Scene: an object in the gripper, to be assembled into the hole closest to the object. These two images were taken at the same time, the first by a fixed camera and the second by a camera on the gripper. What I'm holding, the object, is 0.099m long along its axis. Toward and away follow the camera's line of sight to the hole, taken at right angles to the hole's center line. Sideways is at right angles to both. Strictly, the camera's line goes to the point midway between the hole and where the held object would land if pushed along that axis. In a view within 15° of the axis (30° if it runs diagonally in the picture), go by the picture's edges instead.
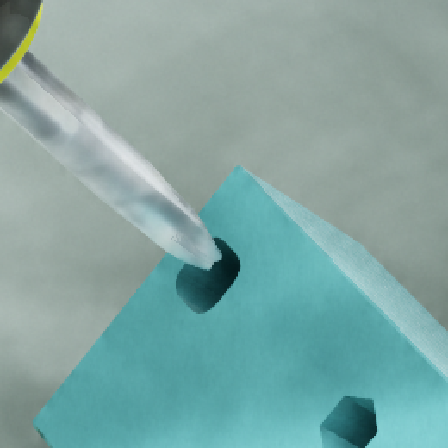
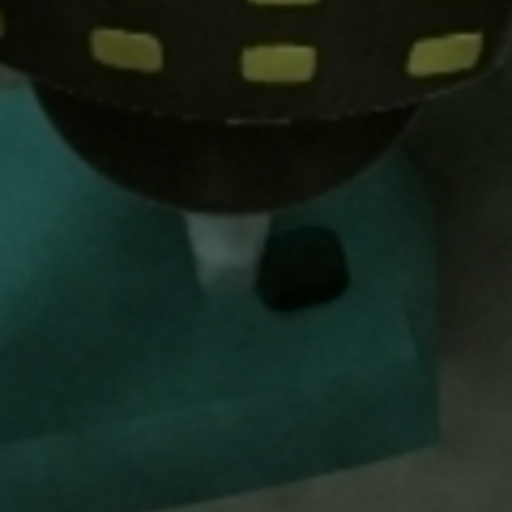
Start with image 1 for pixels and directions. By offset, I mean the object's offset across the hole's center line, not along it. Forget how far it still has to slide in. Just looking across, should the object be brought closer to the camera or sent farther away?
farther away

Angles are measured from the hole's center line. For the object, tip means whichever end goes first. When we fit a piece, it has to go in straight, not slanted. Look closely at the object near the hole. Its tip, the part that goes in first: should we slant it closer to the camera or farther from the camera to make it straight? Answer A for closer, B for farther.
B

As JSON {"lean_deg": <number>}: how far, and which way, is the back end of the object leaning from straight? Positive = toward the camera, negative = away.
{"lean_deg": -8}

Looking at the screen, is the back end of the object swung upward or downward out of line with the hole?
upward

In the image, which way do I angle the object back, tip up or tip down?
Tip up
